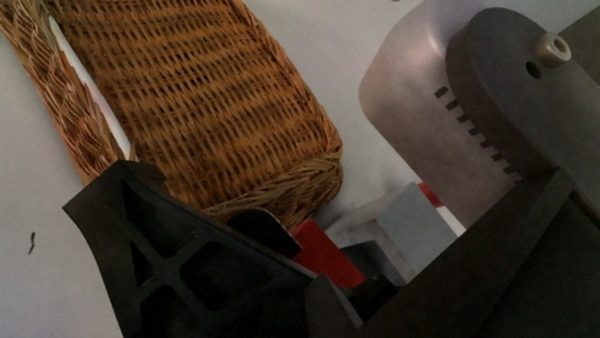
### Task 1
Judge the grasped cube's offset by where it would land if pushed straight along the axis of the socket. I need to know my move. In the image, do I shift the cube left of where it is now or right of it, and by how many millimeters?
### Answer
Right of it, 33.2 mm
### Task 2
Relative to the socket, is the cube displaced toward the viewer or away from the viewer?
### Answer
Toward the viewer
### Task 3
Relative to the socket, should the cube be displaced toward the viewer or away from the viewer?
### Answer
Away from the viewer
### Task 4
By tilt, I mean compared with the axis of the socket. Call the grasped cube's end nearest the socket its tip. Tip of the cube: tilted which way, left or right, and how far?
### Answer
11.7° to the left
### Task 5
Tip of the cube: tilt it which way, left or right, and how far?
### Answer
11.7° to the right
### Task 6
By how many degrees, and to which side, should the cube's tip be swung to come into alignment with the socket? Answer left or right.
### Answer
11.7 degrees, right
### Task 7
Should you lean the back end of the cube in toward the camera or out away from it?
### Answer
away
